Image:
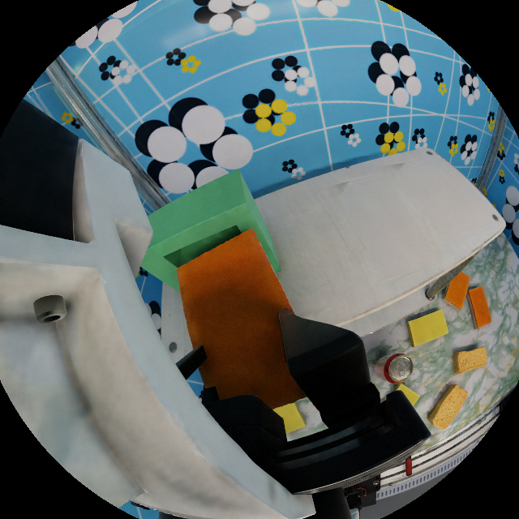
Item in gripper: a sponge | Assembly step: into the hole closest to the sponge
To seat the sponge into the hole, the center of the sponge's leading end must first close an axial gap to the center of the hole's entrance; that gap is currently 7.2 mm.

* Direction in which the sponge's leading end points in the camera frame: [-0.36, -0.80, 0.49]
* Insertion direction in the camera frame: [-0.18, -0.80, 0.58]
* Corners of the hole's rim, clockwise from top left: (162, 256), (236, 224), (248, 242), (179, 269)
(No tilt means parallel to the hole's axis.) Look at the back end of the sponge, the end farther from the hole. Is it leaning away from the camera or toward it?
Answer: Away
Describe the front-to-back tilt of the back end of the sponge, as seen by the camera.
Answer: Leaning away from the camera
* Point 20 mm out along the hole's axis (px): (204, 270)
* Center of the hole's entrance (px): (203, 249)
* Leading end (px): (218, 254)
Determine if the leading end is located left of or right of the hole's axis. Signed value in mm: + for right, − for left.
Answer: 11
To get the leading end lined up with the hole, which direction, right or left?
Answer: Left
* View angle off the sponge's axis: 55 deg
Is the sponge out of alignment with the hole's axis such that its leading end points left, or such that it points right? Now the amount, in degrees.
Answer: 11 deg left
